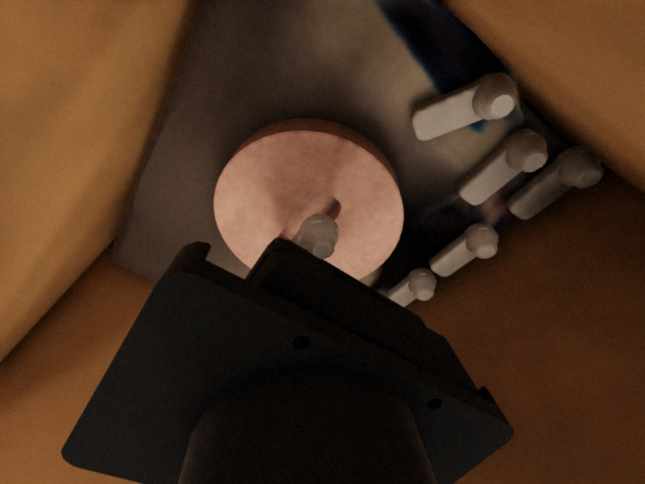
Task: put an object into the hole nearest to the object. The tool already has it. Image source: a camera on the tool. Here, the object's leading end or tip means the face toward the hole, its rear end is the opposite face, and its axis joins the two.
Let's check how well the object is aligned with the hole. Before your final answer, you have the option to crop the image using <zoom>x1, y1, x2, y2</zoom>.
<zoom>240, 150, 400, 310</zoom>
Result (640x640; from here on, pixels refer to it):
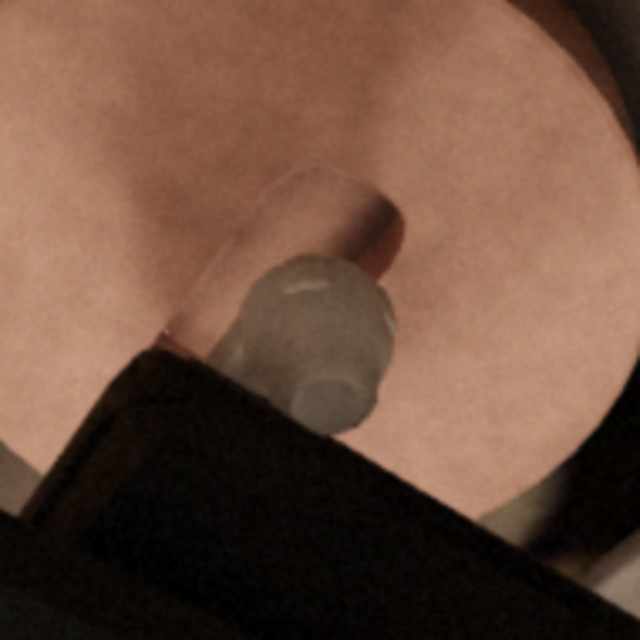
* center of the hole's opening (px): x=270, y=297
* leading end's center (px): x=254, y=381
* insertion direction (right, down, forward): [0.07, -0.63, 0.78]
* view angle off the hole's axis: 36 degrees
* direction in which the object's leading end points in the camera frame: [-0.11, -0.64, 0.76]
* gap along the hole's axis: 19 mm
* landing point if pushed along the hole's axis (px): x=269, y=297

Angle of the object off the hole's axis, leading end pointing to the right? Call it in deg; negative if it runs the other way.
-10

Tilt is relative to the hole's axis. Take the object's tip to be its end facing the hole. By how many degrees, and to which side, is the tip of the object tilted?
10° to the left

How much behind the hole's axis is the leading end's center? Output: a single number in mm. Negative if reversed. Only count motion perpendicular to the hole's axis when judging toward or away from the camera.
0
